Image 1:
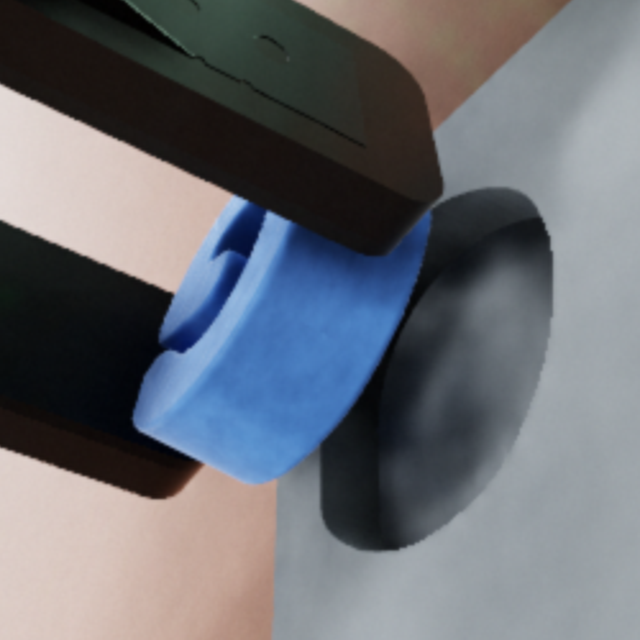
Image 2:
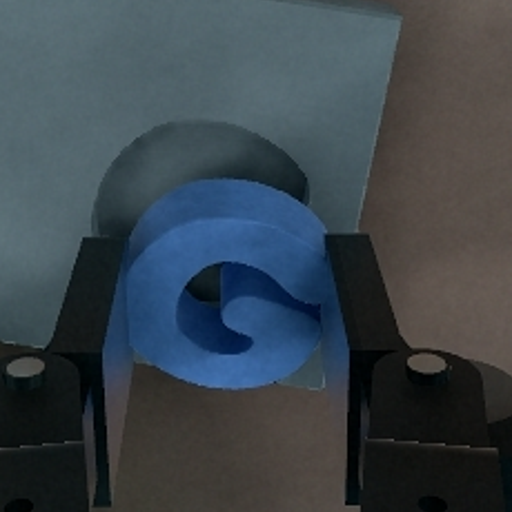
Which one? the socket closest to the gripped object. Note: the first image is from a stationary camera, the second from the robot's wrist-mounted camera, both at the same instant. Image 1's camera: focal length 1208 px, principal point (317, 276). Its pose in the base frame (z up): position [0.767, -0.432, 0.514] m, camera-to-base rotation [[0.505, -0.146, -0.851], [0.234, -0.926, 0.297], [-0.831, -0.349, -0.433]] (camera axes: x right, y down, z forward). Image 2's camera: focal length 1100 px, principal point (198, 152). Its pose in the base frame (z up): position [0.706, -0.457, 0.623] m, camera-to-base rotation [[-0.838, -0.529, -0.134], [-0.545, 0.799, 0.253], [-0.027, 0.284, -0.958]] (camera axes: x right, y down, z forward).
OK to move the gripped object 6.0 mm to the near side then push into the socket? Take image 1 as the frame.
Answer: Not yet. Swing the gripped object's rear end 7° toward the bottom of the picture and 9° to the near side, pivoting on its leading end. Then make that move, and slide it straight in.
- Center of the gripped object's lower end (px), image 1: (330, 335)
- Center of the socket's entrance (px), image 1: (422, 367)
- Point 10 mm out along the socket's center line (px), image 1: (332, 332)
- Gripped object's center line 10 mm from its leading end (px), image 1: (239, 284)
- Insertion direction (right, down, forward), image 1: [0.83, 0.35, 0.43]
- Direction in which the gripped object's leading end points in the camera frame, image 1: [0.84, 0.48, 0.27]
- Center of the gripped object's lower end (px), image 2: (226, 260)
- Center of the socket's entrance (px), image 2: (201, 218)
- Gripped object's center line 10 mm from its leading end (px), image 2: (226, 297)
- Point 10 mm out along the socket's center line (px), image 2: (199, 241)
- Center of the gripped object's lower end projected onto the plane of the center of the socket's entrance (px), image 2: (226, 244)
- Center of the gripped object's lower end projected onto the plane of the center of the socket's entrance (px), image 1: (390, 358)
